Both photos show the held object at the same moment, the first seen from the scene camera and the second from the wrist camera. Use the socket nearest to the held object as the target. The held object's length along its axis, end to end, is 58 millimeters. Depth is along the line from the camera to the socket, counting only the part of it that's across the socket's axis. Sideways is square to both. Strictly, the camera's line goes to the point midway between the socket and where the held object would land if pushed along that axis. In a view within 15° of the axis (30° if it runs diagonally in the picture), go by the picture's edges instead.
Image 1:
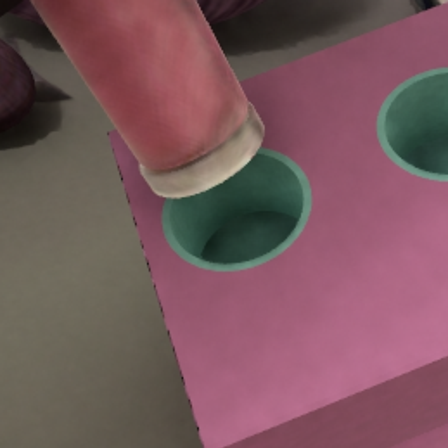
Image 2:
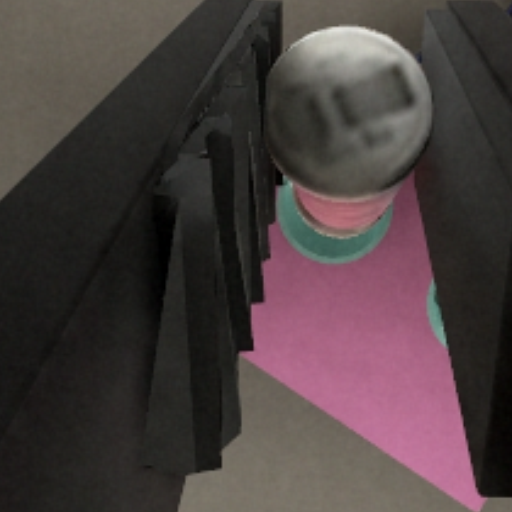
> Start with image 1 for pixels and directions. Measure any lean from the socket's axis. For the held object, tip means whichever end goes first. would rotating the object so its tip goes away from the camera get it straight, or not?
yes
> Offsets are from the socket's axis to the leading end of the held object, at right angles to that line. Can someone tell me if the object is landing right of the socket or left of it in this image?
It's landing left of it.
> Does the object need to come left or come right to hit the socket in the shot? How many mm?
Right, 1.2 mm
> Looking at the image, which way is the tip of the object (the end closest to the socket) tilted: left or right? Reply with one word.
right
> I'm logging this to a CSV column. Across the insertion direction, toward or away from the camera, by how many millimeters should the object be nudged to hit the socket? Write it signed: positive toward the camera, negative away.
6.0
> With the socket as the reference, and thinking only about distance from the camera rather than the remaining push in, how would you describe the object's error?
Further from the camera than the target
